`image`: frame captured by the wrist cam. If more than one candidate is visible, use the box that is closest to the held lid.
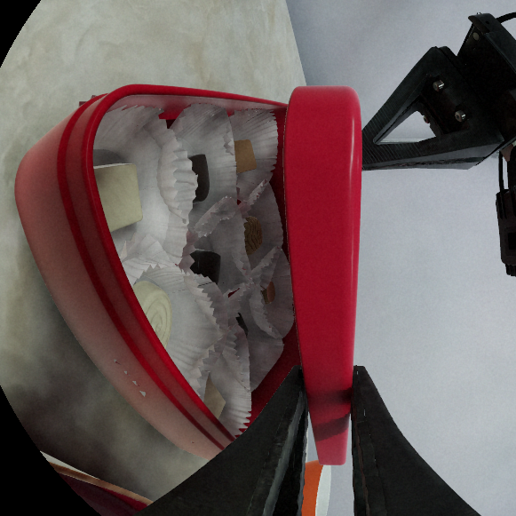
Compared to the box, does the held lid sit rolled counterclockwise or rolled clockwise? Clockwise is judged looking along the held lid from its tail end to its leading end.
Clockwise

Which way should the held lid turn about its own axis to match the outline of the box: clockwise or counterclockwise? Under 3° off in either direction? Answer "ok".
ok

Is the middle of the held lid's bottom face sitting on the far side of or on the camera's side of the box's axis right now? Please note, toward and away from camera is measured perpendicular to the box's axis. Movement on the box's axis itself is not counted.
Far side

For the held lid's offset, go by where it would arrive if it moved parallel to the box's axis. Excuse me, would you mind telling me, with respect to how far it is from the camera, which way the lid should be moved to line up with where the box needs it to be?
Nearer the camera

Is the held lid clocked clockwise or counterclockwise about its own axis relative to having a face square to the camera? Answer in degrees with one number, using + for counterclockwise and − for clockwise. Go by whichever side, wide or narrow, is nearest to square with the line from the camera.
+30

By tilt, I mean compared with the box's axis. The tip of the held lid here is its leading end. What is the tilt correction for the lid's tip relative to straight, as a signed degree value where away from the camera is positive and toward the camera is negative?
+7°
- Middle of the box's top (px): [284, 270]
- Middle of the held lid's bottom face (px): [322, 269]
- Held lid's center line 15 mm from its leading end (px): [346, 269]
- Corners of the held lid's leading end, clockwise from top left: [281, 69], [327, 120], [329, 299], [320, 471]
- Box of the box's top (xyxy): [74, 81, 323, 482]
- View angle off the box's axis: 71°
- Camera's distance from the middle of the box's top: 14.5 cm
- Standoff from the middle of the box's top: 17.3 mm
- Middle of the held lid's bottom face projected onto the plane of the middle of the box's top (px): [295, 269]
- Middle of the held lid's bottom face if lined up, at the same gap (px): [314, 270]
